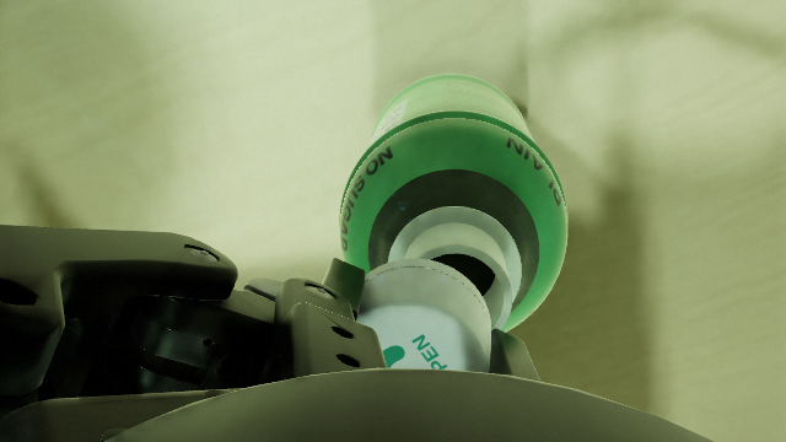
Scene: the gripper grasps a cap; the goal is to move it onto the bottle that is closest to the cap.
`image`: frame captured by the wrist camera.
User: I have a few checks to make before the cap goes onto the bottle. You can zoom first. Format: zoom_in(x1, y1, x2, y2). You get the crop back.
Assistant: zoom_in(250, 142, 550, 442)
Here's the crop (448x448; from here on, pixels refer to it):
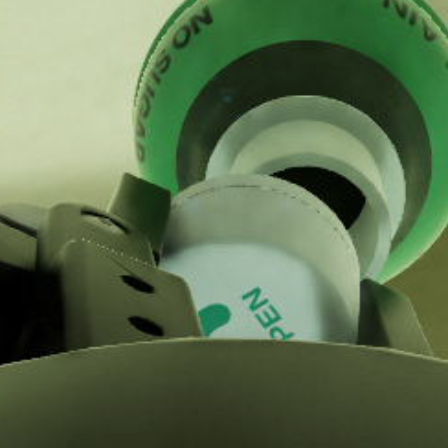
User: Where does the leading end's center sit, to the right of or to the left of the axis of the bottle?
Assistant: left
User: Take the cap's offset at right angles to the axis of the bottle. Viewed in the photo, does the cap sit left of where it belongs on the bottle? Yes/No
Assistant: Yes
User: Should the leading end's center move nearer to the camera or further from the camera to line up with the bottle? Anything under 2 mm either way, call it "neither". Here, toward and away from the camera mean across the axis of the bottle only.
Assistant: neither
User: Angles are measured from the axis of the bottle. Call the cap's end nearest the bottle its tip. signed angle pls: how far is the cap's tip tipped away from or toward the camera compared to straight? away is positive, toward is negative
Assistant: -5°
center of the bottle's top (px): (305, 235)
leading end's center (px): (247, 276)
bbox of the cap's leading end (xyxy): [137, 172, 359, 375]
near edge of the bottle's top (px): (308, 152)
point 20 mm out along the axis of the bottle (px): (307, 285)
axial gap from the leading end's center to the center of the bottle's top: 13.5 mm
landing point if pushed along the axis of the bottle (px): (250, 243)
